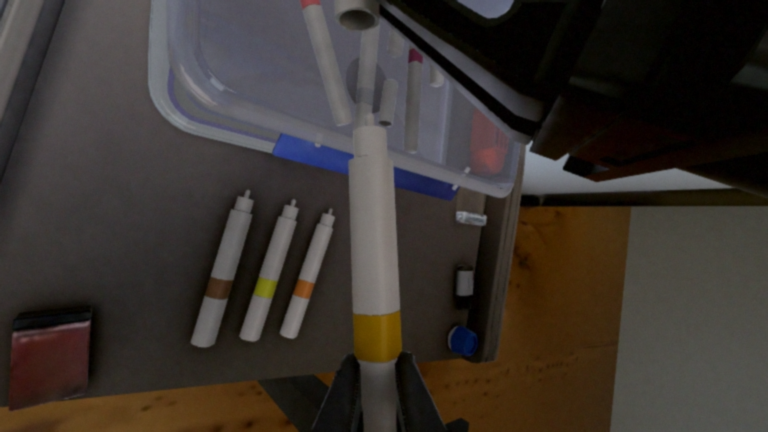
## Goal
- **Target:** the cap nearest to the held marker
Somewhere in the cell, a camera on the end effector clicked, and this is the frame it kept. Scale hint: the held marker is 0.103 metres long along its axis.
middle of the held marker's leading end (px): (369, 112)
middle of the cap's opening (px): (357, 20)
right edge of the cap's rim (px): (375, 21)
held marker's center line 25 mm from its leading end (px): (372, 191)
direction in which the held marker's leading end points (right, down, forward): [-0.04, -0.99, 0.12]
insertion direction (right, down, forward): [-0.01, -1.00, -0.05]
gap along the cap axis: 28.3 mm
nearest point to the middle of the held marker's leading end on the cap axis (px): (358, 113)
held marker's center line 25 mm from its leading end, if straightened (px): (369, 193)
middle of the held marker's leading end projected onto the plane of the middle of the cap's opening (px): (368, 19)
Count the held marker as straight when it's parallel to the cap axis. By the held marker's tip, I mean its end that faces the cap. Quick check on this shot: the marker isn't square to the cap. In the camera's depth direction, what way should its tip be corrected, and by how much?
Toward the camera, 10°
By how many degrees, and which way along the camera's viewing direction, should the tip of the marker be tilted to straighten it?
10° toward the camera
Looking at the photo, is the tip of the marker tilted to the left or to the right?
To the left.
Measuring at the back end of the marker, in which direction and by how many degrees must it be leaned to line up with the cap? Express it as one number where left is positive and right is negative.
+2°
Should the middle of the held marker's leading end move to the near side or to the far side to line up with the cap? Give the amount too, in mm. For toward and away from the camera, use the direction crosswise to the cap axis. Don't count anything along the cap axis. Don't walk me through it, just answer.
far side, 0.5 mm
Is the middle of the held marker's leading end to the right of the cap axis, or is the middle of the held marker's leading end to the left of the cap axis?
right
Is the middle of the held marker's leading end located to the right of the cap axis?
yes
